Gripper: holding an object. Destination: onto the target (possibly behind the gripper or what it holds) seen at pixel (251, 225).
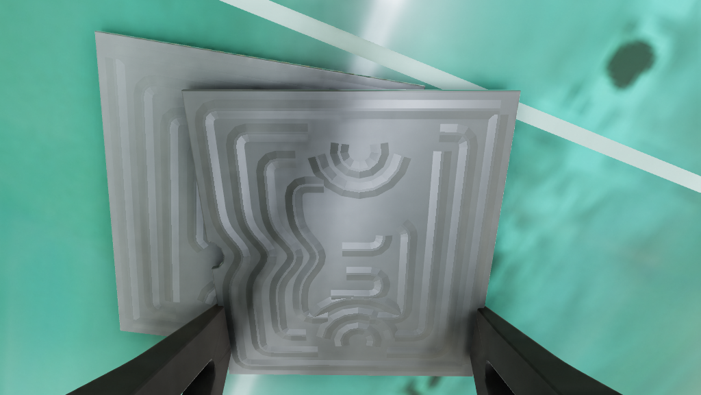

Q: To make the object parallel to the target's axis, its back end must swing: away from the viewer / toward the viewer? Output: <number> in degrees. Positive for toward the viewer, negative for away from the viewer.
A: 1
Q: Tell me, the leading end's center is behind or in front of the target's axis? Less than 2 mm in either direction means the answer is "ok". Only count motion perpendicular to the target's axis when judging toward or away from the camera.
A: ok
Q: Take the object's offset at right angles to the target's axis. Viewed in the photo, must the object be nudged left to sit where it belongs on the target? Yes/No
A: Yes
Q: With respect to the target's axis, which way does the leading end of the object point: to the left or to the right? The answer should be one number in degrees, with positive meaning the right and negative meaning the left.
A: 1
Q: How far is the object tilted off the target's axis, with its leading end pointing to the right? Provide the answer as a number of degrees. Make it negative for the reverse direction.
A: 1
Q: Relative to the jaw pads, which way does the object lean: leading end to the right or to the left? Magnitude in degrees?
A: Hard to tell from this view: probably between 15° left and 14° right. A closer look or another angle would help.
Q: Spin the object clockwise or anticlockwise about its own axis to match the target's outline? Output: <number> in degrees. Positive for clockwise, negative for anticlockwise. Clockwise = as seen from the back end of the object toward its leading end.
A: 9
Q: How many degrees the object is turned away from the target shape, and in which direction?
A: 9° counterclockwise
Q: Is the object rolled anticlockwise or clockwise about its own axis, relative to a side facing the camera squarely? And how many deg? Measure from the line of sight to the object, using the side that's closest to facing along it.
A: anticlockwise, 1°
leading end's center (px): x=350, y=252
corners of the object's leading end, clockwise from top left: x=184, y=88, x=517, y=89, x=471, y=371, x=230, y=369
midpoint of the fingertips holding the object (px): x=350, y=322
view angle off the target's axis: 31°
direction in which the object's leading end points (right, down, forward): [0.01, -0.42, 0.91]
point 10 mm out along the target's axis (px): x=242, y=246
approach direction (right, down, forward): [0.00, -0.41, 0.91]
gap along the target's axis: 3 mm
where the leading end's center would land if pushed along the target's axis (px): x=350, y=246
